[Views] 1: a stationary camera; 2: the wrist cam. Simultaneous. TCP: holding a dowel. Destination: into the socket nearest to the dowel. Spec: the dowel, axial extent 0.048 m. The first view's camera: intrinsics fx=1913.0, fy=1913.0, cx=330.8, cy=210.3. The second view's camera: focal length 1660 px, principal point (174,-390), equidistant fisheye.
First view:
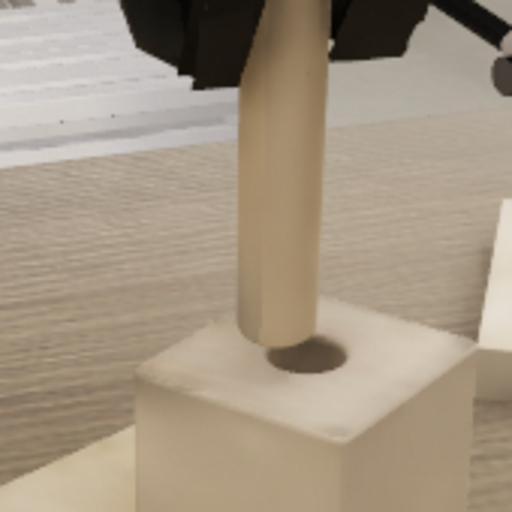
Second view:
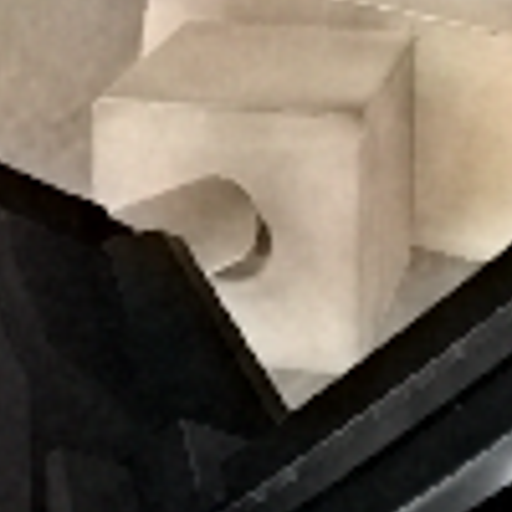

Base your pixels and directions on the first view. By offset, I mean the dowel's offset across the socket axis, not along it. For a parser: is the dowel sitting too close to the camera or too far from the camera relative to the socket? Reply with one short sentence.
It is too close to the camera.
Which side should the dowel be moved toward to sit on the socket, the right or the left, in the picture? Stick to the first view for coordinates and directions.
right
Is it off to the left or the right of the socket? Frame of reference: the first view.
left
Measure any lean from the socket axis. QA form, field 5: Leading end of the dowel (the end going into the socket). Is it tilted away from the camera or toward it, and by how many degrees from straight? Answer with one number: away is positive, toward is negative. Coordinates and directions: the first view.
13°
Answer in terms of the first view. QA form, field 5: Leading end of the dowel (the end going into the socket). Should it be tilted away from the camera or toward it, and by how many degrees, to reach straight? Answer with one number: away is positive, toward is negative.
-13°
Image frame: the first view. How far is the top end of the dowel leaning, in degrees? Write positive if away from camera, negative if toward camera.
-13°
